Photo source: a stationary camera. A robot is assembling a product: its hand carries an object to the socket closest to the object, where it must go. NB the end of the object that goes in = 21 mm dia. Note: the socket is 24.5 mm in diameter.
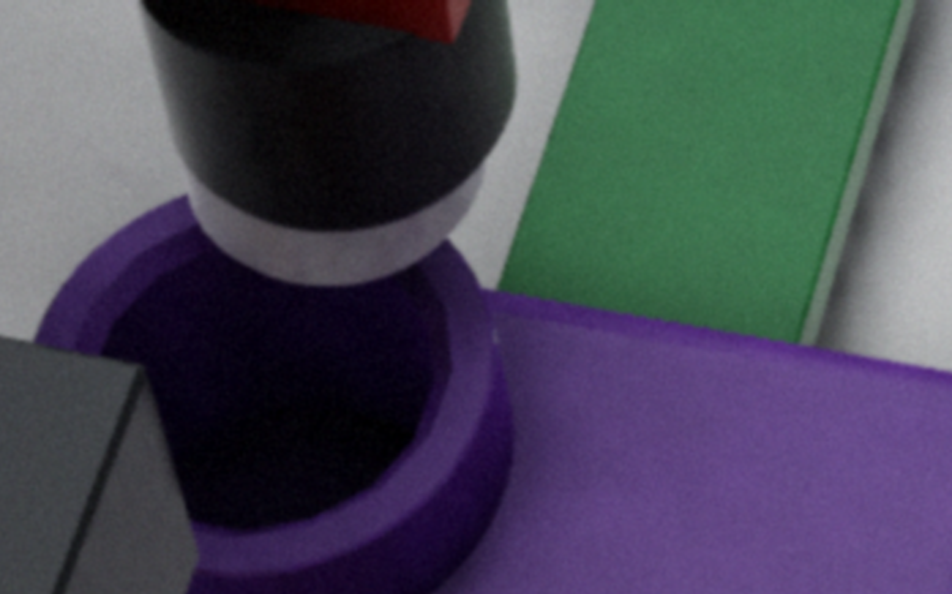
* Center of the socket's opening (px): [258, 368]
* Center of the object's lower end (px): [339, 182]
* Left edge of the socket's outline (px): [76, 422]
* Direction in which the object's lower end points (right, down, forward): [0.07, 0.54, 0.84]
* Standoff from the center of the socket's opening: 0.0087 m
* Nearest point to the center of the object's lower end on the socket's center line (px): [236, 299]
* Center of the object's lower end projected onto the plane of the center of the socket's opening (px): [359, 253]
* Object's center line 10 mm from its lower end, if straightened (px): [316, 95]
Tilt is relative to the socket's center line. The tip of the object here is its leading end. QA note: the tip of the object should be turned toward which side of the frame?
Right
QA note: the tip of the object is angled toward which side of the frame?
Left
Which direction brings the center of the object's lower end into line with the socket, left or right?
Left
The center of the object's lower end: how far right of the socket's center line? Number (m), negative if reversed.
0.0093
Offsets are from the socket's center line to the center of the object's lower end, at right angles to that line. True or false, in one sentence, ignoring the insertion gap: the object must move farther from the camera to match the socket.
False, it must not move farther from the camera.
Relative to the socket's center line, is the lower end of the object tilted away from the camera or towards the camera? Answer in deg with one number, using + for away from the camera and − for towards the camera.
-3.3
